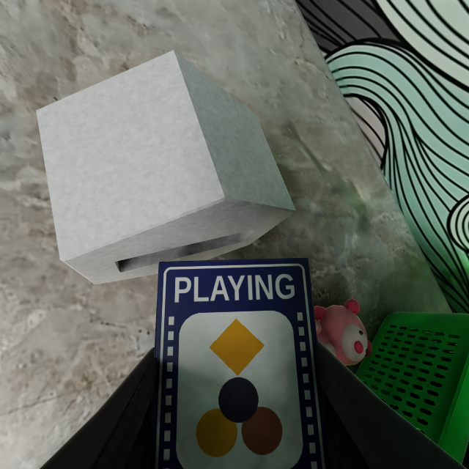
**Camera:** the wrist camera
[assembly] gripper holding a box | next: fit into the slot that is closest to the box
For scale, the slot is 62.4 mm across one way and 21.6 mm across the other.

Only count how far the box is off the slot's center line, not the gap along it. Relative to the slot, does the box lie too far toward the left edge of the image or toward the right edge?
It lies too far toward the right edge.
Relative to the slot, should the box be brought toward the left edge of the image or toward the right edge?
It should be brought toward the left edge.
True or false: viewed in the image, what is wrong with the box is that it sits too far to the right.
True
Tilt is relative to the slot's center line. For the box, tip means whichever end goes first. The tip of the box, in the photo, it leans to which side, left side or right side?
right
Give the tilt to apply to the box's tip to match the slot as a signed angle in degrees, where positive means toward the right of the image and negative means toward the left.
-17°
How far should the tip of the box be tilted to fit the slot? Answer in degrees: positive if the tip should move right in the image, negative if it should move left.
-17°
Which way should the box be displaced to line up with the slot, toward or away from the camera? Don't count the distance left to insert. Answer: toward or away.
away
